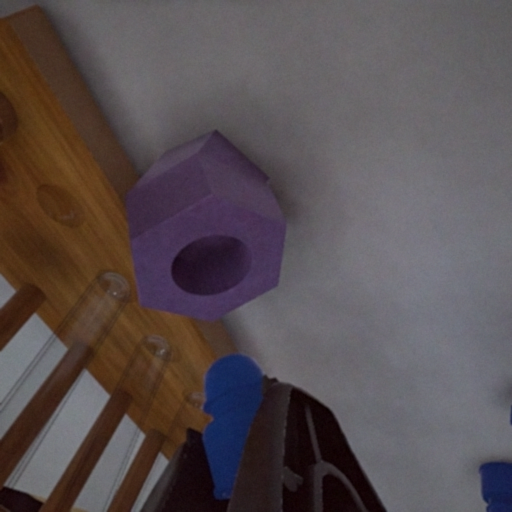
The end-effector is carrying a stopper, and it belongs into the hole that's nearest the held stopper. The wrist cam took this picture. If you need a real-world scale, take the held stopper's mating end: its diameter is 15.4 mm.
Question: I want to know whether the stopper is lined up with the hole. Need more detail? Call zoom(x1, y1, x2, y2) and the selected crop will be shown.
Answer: zoom(80, 160, 380, 460)
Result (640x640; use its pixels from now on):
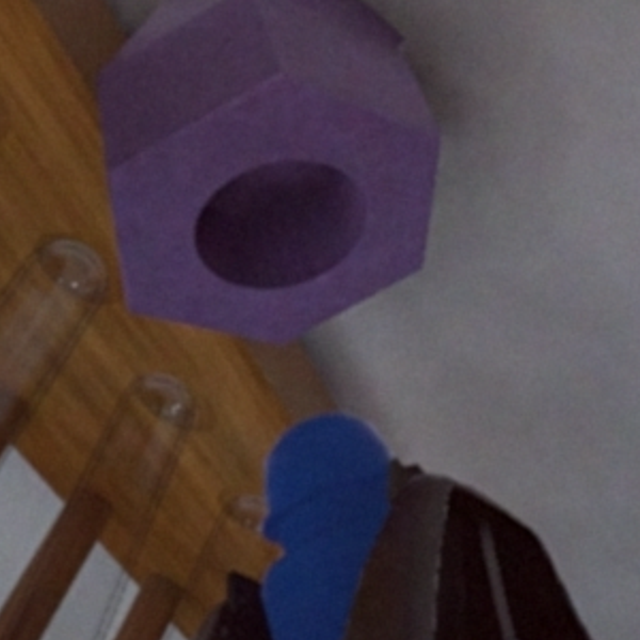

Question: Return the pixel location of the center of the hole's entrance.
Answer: (282, 228)

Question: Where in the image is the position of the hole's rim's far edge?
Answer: (297, 285)

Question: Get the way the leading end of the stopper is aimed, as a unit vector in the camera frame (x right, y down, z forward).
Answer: [-0.33, -0.78, 0.54]

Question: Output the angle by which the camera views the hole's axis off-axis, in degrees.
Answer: 45 deg

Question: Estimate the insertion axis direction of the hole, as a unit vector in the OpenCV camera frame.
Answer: [-0.26, -0.66, 0.70]

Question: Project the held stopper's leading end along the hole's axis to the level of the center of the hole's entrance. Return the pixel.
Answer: (262, 234)

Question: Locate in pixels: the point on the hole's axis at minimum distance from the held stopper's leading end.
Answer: (338, 424)

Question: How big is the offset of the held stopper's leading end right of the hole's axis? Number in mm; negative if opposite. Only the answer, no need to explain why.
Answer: -2.1

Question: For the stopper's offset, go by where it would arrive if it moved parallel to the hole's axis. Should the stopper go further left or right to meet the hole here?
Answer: right

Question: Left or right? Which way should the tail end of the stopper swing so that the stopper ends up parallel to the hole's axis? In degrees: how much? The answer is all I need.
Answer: Left, 3 deg

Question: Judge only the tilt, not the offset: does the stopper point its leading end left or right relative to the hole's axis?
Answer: Left

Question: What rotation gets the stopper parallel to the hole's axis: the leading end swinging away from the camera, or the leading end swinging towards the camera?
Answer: Away
